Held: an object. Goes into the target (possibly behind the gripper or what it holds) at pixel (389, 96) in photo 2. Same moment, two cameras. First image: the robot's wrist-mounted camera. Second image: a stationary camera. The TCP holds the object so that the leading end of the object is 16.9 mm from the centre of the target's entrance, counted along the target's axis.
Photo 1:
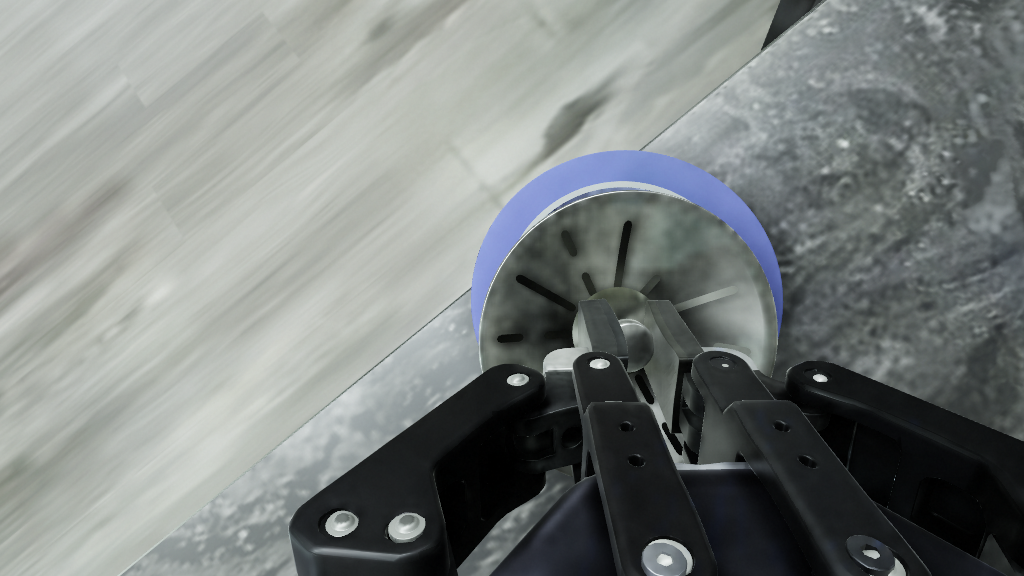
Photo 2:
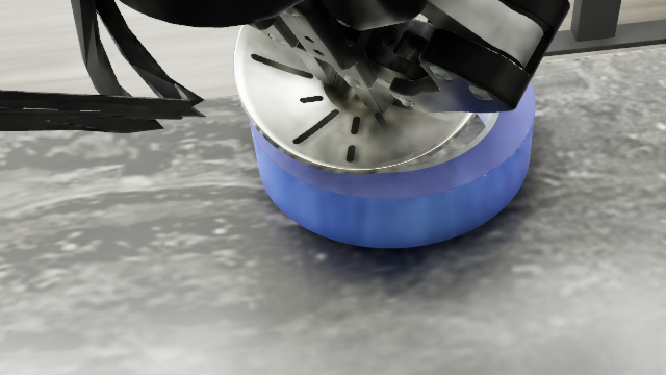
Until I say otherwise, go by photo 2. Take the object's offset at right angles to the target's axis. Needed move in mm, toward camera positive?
-11.9 mm
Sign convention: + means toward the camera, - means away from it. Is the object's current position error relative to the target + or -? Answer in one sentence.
The error is +.
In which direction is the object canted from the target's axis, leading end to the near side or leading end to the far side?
Far side
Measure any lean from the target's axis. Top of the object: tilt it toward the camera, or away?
Away
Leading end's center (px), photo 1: (616, 330)
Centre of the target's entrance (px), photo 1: (619, 292)
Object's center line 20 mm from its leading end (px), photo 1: (631, 344)
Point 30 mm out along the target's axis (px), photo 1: (618, 274)
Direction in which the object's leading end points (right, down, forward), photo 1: [-0.03, -0.12, 0.99]
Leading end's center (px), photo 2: (363, 81)
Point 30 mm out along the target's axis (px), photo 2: (387, 27)
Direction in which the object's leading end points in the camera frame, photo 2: [0.07, 0.40, 0.92]
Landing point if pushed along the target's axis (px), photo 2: (365, 118)
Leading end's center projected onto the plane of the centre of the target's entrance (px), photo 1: (616, 336)
